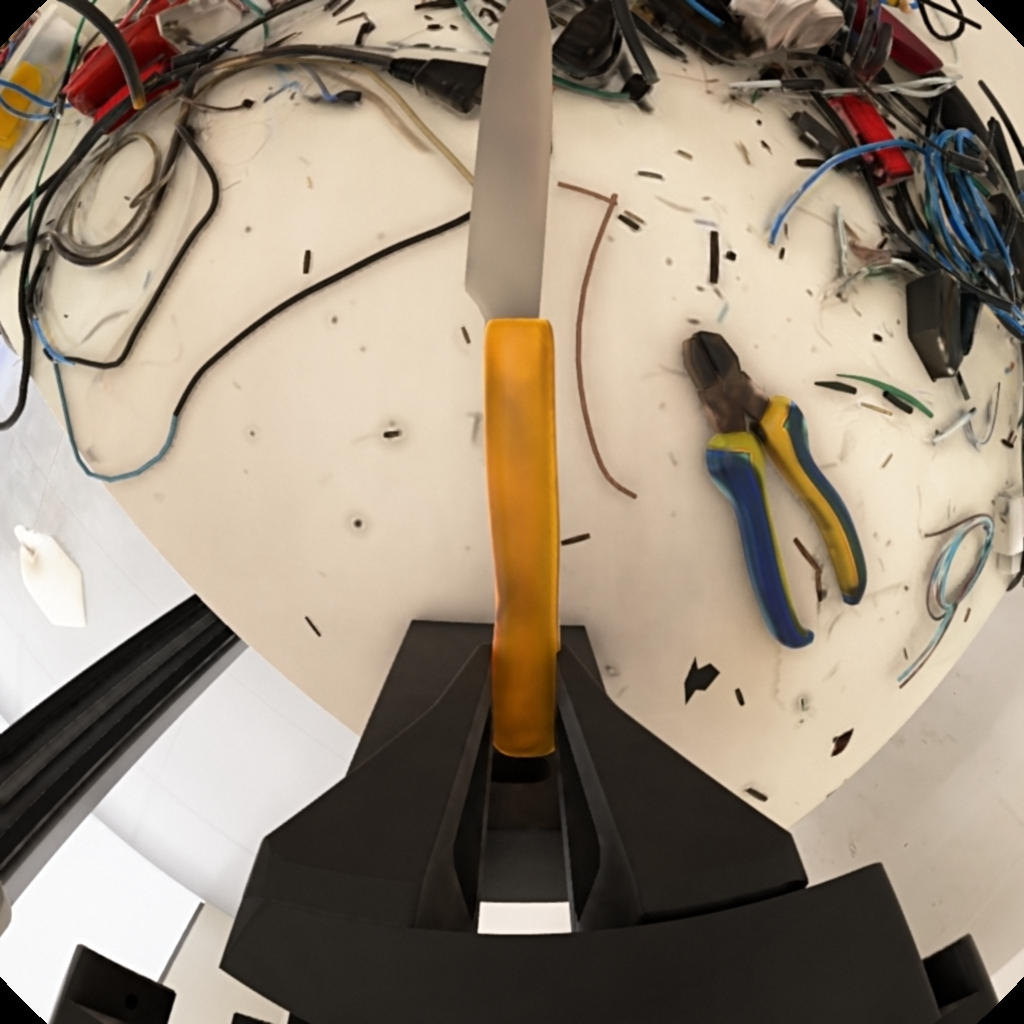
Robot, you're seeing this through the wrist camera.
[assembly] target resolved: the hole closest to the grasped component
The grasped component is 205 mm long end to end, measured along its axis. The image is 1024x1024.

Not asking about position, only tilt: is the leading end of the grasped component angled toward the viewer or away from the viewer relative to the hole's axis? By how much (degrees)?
0 degrees

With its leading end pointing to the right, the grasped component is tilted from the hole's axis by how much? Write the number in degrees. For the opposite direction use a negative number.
3

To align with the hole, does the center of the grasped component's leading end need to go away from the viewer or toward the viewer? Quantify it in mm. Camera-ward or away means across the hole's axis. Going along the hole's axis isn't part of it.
toward, 2 mm

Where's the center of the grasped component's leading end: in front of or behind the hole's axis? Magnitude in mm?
behind, 2 mm
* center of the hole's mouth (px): [512, 767]
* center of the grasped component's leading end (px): [526, 750]
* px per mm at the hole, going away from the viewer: 2.5
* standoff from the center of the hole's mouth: 5 mm
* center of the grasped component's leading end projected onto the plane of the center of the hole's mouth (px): [525, 763]
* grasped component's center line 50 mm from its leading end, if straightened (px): [537, 572]
